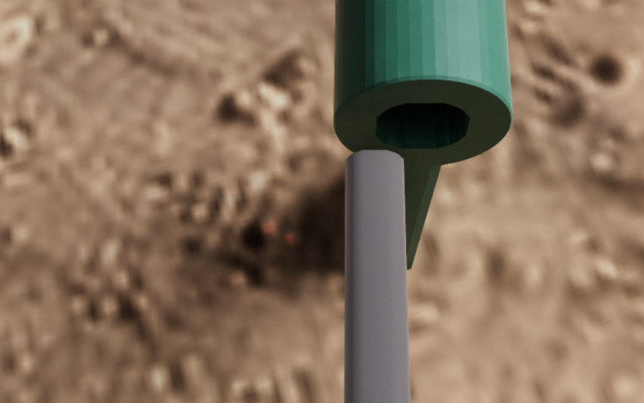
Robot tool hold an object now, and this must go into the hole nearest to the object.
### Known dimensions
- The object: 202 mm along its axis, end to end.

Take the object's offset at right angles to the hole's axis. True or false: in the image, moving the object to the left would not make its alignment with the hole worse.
False

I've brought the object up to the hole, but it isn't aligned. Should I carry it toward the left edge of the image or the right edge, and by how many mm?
The right edge, 8 mm

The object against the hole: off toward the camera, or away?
toward the camera

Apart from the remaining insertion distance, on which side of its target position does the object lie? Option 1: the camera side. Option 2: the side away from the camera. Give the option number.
1

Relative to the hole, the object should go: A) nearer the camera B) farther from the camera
B

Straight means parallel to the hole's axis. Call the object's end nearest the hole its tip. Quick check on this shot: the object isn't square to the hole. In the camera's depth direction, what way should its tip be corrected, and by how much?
Toward the camera, 4°

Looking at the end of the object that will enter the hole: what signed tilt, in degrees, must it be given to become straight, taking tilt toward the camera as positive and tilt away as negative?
4°

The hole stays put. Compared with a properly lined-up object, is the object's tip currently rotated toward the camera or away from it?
The tip is rotated 4° away from the camera.
